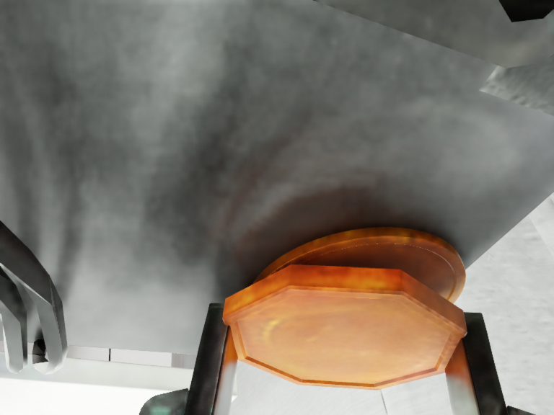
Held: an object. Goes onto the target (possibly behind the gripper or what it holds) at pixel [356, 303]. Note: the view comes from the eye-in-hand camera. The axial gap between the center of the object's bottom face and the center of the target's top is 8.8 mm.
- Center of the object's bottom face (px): x=340, y=324
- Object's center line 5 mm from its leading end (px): x=340, y=340
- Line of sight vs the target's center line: 62°
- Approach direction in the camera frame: [-0.10, -0.75, 0.65]
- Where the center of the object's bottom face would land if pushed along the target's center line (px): x=334, y=298
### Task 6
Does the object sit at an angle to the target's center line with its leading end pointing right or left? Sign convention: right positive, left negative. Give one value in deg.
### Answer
10
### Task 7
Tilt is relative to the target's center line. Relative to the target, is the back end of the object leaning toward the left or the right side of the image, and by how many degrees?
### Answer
Toward the left side, 10 degrees
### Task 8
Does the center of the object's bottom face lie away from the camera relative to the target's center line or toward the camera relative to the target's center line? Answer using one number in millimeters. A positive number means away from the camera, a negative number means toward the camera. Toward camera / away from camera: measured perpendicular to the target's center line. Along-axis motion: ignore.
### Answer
-6
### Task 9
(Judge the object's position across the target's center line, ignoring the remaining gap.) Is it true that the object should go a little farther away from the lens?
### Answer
Yes
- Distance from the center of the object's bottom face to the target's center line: 8 mm
